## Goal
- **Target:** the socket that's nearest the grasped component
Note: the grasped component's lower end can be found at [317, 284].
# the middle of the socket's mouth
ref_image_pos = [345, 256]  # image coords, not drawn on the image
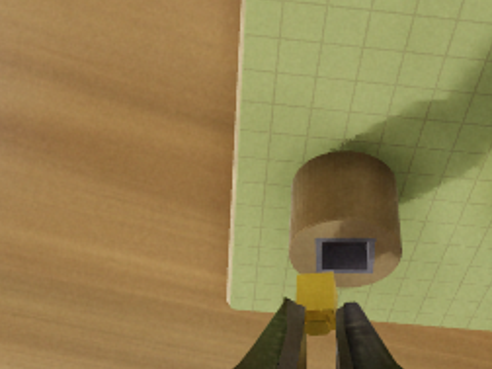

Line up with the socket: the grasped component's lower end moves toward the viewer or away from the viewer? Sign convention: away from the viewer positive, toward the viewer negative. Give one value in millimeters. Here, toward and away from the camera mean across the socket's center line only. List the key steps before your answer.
Leading end at [317, 284], socket at [345, 256]
Gap along the axis ≈ 6.1 mm
Pushed straight in, it lands at [317, 261]
Its miss has a component of 5.6 px away from the viewer
Scale that way ≈ 2.75 px/mm
Offset = 5.6 / 2.75 = 2.0 mm
Final answer: -2.0

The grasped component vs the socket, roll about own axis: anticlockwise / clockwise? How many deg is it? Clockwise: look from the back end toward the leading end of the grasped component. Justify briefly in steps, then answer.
Across its leading end, its midline runs from [299, 285] to [335, 282]
Matched to the socket, that would run from [299, 284] to [335, 284]
So it's rolled about 7° anticlockwise
Final answer: 7 degrees anticlockwise

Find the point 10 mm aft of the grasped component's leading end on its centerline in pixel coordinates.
[316, 323]

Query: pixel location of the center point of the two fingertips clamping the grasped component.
[317, 297]

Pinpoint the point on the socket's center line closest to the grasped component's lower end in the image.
[345, 278]

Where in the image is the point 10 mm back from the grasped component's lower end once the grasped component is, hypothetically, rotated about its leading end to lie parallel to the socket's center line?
[316, 323]
